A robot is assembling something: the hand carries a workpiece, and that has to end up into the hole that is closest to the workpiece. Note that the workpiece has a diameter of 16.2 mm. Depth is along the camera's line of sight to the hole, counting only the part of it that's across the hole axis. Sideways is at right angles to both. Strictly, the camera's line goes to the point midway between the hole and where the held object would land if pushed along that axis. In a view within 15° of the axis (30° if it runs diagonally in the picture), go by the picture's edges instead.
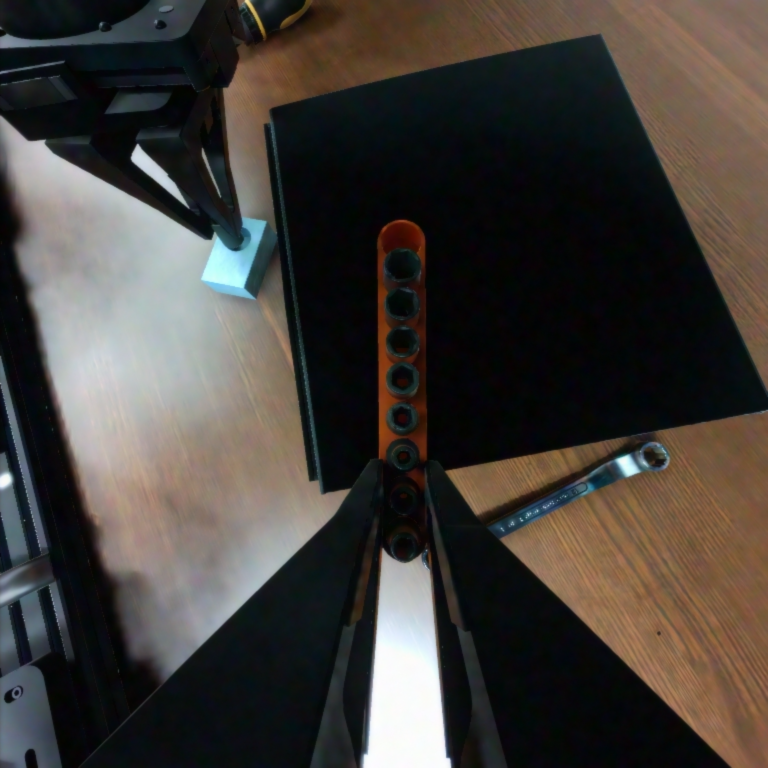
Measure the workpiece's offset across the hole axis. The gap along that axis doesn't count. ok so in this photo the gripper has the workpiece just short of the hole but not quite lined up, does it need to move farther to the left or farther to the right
farther to the right
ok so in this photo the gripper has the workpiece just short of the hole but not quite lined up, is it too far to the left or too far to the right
too far to the left
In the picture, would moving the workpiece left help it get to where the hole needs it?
No
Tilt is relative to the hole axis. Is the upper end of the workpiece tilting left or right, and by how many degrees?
Right, 8 degrees
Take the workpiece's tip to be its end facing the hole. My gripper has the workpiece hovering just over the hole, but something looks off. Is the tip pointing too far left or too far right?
Too far left.
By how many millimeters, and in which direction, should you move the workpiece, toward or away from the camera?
4 mm away from the camera
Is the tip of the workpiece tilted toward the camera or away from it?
toward
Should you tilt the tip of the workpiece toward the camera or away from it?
away
